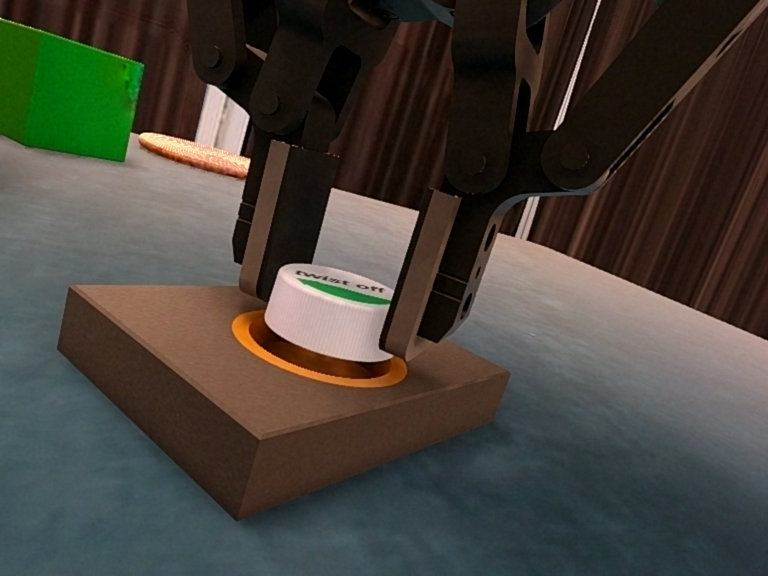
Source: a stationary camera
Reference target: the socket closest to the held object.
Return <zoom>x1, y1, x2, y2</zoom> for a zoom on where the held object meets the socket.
<zoom>220, 210, 470, 460</zoom>
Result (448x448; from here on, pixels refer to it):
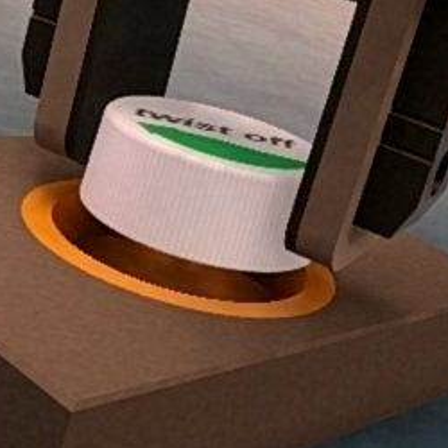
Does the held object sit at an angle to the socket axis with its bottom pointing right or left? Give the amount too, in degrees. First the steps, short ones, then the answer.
Bottom at [199, 219]
10 mm back along its center line: [219, 150]
If it were straight, that would be at [220, 150]
The difference has a component of 0.9 px left
At about 7.48 px/mm, that's 0.9 / 7.48 = 0.1 mm
Its top leans asin(0.1 / 10) = 1° that way, so its bottom points right
Final answer: Right, 1 deg
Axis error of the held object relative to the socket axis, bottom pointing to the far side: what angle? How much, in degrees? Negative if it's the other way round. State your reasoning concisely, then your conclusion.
Bottom at [199, 219]
10 mm back along its center line: [219, 150]
If it were straight, that would be at [220, 150]
The difference has a component of 0.0 px to the near side
At about 1.84 px/mm, that's 0.0 / 1.84 = 0.0 mm
Its top leans asin(0.0 / 10) = 0° that way
Final answer: 0
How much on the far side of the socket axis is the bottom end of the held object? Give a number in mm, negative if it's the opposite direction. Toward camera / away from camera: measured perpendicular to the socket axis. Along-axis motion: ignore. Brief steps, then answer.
Bottom at [199, 219], socket at [182, 241]
Gap along the axis ≈ 3.2 mm
Pushed straight in, it lands at [193, 240]
Its miss has a component of 3.7 px to the far side
Scale that way ≈ 2.45 px/mm
Offset = 3.7 / 2.45 = 1.5 mm
Final answer: 1.5
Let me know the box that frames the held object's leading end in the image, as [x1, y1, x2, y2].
[79, 173, 315, 272]
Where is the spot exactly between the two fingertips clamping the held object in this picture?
[220, 151]
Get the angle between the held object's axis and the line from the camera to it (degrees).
72 deg
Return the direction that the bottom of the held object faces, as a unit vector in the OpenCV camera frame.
[-0.28, 0.93, 0.22]
